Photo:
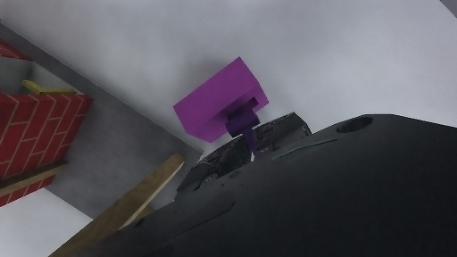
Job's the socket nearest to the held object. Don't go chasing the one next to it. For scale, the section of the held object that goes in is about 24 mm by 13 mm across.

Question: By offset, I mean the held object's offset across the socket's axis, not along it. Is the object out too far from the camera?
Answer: No

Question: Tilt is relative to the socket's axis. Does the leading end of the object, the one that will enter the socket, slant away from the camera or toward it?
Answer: toward

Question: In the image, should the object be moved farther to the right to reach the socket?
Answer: Yes

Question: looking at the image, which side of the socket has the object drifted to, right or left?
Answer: left
